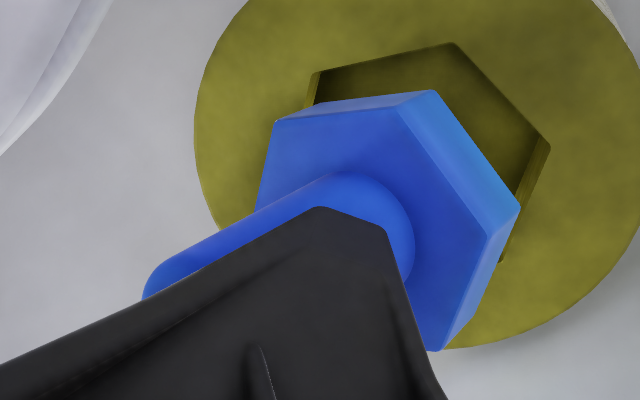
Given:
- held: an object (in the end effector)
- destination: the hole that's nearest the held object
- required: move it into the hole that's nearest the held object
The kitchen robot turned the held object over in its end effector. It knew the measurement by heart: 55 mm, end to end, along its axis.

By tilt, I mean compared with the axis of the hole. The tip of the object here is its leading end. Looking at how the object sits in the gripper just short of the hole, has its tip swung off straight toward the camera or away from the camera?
Its tip has swung 2.7° away from the camera.
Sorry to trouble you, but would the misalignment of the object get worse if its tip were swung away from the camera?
Yes
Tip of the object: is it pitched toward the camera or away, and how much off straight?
Away, 2.7°
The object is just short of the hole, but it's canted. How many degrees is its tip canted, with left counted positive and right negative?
-22.8°
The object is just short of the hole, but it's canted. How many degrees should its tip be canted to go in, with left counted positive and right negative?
+22.8°
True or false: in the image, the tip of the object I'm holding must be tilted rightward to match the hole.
False
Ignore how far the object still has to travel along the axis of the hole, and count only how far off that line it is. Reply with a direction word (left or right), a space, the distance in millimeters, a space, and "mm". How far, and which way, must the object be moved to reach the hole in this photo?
right 1 mm
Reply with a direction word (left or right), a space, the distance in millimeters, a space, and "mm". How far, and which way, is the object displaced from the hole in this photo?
left 1 mm
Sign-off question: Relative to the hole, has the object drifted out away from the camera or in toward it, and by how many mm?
Out away from the camera, 2 mm
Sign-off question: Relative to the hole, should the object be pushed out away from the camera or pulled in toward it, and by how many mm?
In toward the camera, 2 mm
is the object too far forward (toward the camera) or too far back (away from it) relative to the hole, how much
too far back, 2 mm
